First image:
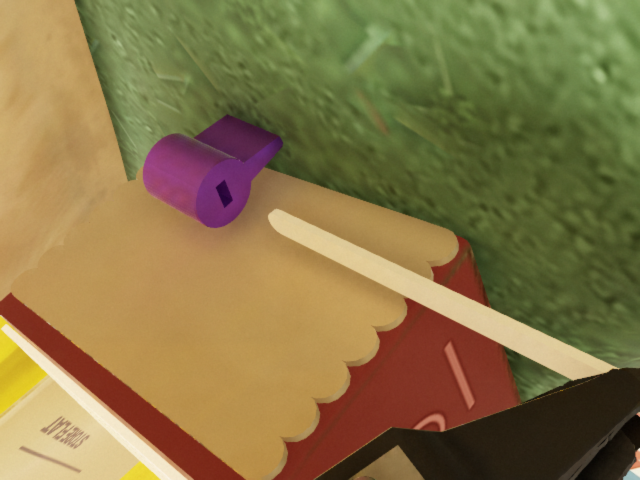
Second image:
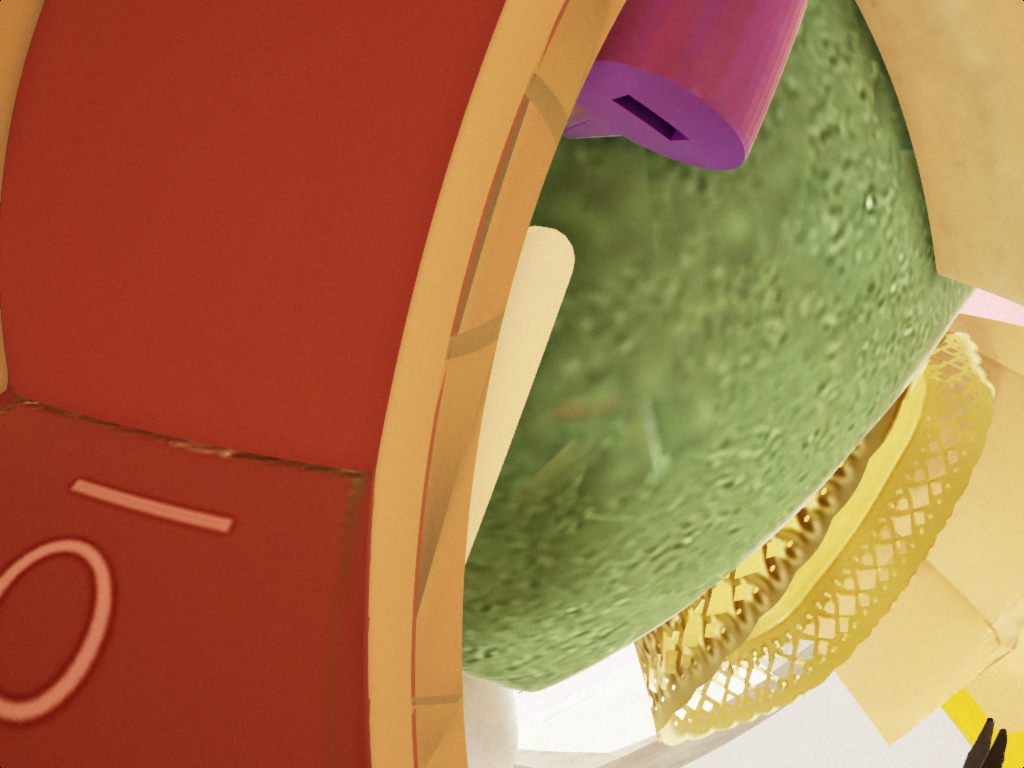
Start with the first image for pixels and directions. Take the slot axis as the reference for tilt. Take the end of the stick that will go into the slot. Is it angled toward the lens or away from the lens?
Away from the lens
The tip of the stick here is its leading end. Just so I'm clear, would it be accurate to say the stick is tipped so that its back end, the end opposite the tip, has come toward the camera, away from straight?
Yes
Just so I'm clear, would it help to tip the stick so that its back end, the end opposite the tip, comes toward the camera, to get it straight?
No
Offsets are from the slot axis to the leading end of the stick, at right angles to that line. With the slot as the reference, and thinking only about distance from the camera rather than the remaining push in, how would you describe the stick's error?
Further from the camera than the target
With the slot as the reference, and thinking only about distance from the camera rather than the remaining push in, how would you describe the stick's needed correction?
Closer to the camera
